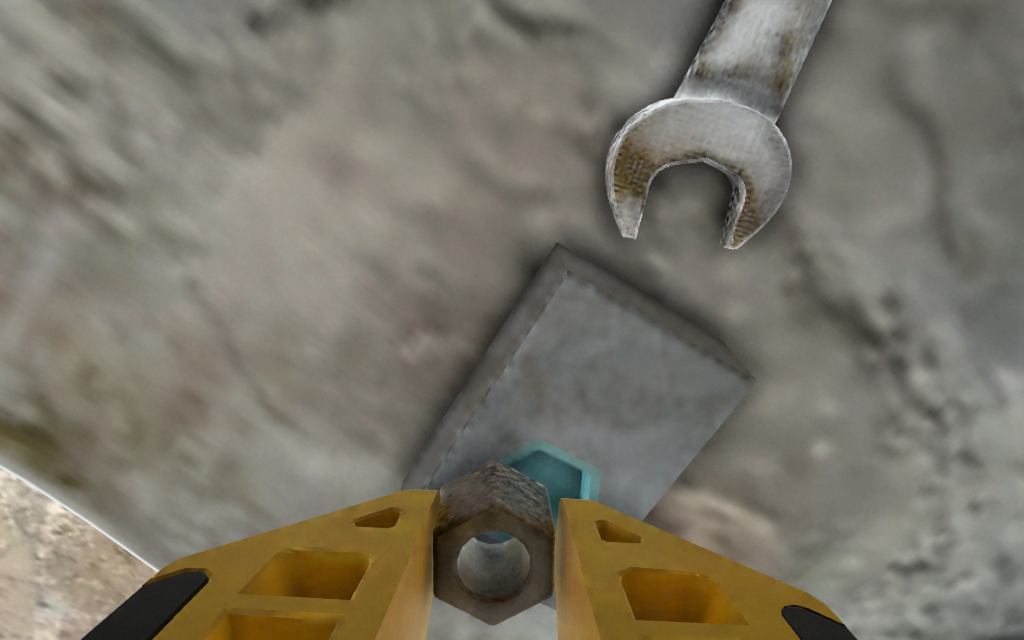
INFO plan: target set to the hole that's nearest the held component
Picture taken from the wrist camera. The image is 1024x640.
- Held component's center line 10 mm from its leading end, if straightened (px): (493, 560)
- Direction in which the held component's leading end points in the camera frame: [-0.03, -0.20, 0.98]
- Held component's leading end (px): (493, 516)

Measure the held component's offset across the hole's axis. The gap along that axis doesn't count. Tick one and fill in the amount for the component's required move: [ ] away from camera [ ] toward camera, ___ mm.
Away from camera, 2.7 mm

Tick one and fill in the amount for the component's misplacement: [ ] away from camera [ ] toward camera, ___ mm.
Toward camera, 2.7 mm
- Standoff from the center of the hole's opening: 7.0 mm

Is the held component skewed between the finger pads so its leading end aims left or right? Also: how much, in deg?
2° left

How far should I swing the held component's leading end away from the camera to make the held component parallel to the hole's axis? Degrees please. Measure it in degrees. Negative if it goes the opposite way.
-10

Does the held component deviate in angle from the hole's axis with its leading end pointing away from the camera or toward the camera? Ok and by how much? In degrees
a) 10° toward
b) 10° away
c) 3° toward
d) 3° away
b
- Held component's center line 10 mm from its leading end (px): (494, 550)

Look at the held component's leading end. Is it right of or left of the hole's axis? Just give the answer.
Left

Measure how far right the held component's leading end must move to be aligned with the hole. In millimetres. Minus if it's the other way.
7.3
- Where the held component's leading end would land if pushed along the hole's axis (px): (493, 489)
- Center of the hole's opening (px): (536, 500)
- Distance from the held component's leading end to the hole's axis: 7.8 mm
